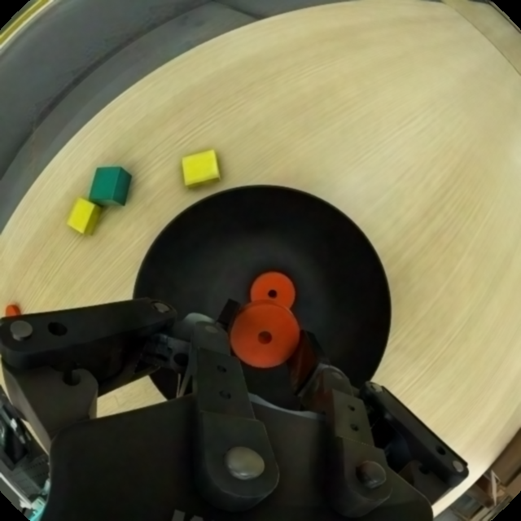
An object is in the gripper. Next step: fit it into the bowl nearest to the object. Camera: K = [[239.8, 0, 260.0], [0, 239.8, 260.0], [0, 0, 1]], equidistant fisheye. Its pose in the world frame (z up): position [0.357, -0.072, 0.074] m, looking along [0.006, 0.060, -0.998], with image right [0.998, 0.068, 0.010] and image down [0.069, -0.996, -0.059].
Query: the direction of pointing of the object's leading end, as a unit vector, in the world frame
[-0.02, 0.12, -0.99]

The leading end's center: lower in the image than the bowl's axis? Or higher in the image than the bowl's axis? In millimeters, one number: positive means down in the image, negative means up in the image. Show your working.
Leading end at (264, 330), bowl at (262, 325)
Gap along the axis ≈ 8.2 mm
Pushed straight in, it lands at (263, 327)
Its miss has a component of 2.5 px down in the image
Scale that way ≈ 1.63 px/mm
Offset = 2.5 / 1.63 = 1.5 mm
Answer: 1.5

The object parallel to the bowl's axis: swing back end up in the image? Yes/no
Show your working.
Leading end at (264, 330)
10 mm back along its center line: (264, 337)
If it were straight, that would be at (264, 335)
The difference has a component of 2.3 px down in the image
At about 1.84 px/mm, that's 2.3 / 1.84 = 1.2 mm
Its back end leans asin(1.2 / 10) = 7° that way, so its leading end points up in the image
Answer: Yes

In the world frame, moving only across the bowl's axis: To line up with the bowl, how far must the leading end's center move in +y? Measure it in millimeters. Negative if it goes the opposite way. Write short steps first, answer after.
Move right ≈ -0.7 mm, along [1.00, 0.07, 0.00]
Move down in the image ≈ -1.5 mm, along [0.07, -1.00, 0.00]
y: -0.7 × 0.07 + -1.5 × -1.0 = 1.5 mm
Answer: 1.5

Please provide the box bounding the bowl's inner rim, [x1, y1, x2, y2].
[133, 187, 389, 437]

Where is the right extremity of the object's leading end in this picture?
(297, 330)

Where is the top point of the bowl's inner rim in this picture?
(262, 186)

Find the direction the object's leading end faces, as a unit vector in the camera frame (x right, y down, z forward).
[-0.02, -0.06, 1.00]

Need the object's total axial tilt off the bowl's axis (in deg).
7 degrees
